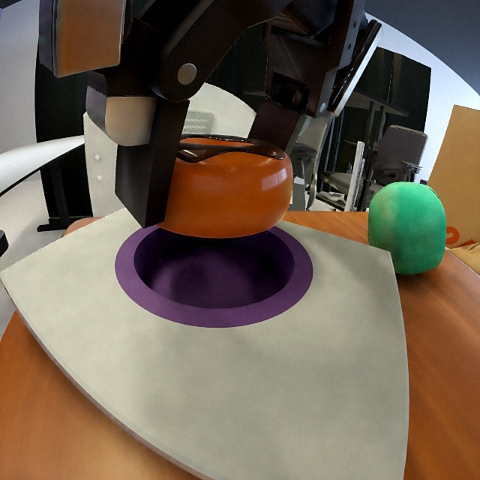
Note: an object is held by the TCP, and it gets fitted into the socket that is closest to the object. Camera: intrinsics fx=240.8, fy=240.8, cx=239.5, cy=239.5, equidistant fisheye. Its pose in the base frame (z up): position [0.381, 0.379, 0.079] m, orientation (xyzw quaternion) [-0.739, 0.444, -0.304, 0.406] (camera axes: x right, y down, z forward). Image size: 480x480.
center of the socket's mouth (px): [214, 250]
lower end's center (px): [212, 205]
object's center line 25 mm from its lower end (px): [216, 143]
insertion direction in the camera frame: [-0.09, 0.87, 0.48]
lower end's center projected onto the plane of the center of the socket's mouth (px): [211, 234]
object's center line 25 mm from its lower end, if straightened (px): [215, 143]
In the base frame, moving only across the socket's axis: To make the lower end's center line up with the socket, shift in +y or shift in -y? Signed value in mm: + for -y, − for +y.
7.9
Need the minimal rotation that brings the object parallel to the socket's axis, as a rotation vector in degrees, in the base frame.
[-1, 0, 0]
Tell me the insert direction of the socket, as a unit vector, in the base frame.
[0.00, 0.00, -1.00]
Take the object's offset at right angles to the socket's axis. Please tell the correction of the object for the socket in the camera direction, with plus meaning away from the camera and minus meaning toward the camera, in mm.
-13.0 mm
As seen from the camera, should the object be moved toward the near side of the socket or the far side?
near
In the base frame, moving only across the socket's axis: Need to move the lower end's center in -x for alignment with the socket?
yes
